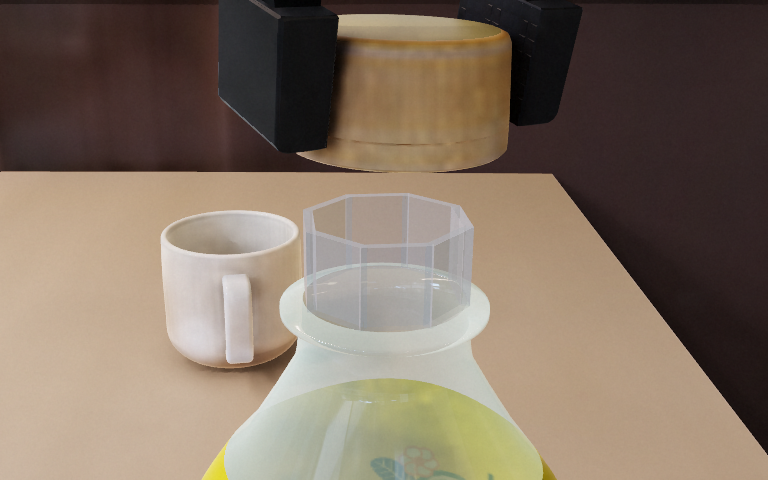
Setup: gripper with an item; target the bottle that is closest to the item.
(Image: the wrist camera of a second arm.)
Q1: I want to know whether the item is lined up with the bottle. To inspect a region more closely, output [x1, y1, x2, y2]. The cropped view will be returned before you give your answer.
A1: [220, 0, 620, 400]
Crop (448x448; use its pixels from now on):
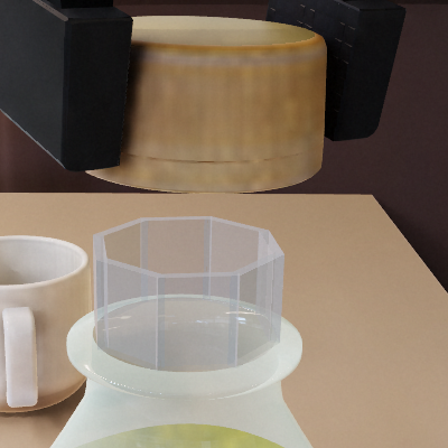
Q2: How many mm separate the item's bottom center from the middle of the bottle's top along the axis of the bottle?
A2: 11.7 mm
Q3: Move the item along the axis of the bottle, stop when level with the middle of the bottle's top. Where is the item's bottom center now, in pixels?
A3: [194, 248]
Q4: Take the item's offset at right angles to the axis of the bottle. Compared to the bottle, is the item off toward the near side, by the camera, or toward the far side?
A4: Toward the near side, 1.6 mm.
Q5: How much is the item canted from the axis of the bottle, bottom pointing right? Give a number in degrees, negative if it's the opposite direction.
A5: -1
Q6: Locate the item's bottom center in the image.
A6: [196, 160]
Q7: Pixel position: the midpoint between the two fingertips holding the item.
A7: [195, 99]
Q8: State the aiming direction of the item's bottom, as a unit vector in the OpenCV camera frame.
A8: [-0.03, 0.94, 0.34]
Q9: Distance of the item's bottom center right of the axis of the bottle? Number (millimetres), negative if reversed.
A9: 1.0
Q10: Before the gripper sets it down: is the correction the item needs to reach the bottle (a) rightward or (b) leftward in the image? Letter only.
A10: b
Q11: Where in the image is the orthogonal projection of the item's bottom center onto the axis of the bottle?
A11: [188, 157]
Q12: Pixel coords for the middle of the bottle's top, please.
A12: [186, 243]
